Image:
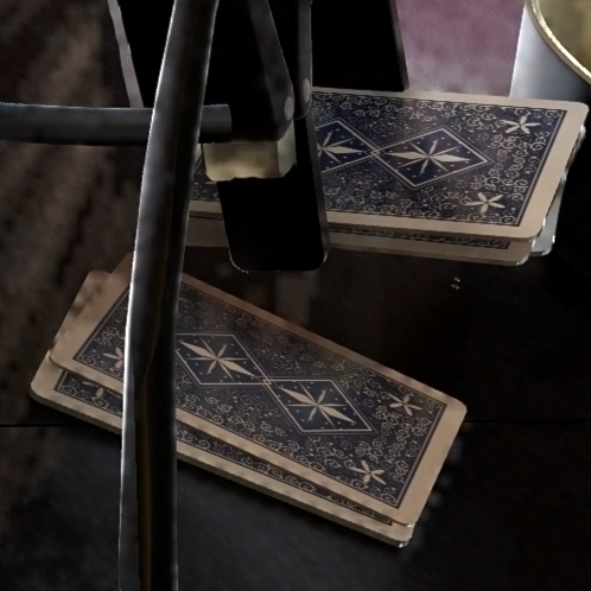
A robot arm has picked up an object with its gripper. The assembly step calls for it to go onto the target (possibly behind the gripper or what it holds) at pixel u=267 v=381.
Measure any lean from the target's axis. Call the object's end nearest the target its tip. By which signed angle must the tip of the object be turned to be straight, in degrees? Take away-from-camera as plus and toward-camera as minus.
-8.1°
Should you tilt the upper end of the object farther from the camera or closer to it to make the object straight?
farther
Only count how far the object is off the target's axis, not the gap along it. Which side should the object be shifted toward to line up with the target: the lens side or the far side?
the lens side
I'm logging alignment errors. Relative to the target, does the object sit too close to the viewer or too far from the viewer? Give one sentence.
It sits too far from the viewer.
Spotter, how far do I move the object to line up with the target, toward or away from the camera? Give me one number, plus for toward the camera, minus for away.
+24 mm
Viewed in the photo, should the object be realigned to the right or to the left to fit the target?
Left
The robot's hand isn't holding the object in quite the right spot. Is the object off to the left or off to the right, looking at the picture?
It's off to the right.
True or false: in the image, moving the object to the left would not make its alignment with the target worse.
True
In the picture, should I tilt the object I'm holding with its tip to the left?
Yes
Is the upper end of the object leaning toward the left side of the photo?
Yes
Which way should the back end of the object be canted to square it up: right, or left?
It should be canted right.
